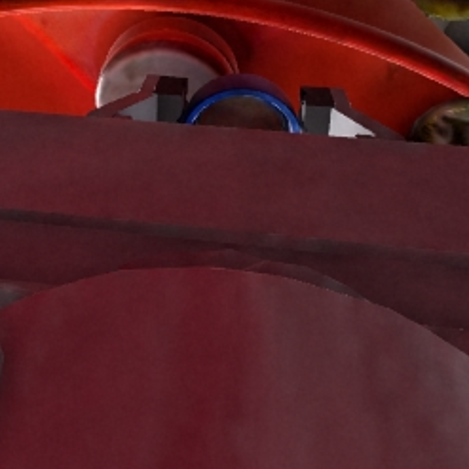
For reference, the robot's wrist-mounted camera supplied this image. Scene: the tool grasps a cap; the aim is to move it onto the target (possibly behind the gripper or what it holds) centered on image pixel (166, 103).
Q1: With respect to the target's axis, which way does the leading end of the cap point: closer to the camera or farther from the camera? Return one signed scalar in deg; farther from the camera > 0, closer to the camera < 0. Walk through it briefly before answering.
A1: Leading end at (239, 121)
10 mm back along its center line: (240, 138)
If it were straight, that would be at (240, 138)
The difference has a component of 0.0 px farther from the camera
At about 2.53 px/mm, that's 0.0 / 2.53 = 0.0 mm
Its back end leans asin(0.0 / 10) = 0° that way
Answer: 0

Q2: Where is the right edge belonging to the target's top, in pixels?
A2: (237, 106)

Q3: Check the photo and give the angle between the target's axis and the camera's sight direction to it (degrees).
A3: 33 degrees

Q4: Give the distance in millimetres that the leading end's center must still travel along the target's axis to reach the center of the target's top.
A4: 10.3 mm

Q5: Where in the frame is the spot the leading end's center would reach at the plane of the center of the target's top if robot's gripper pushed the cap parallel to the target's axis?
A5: (238, 105)

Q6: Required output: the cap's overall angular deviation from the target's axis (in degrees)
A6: 0 degrees

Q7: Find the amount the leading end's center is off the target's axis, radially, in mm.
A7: 27.1 mm
